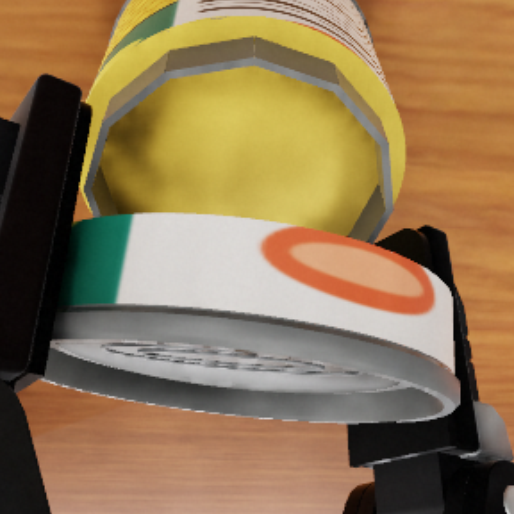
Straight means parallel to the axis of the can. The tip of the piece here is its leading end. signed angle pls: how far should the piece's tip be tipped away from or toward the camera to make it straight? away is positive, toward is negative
+30°
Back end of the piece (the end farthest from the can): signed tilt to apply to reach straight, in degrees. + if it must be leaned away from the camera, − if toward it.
-30°
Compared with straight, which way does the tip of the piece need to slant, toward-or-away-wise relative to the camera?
Away from the camera
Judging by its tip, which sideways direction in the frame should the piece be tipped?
Left
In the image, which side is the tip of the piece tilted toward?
Right
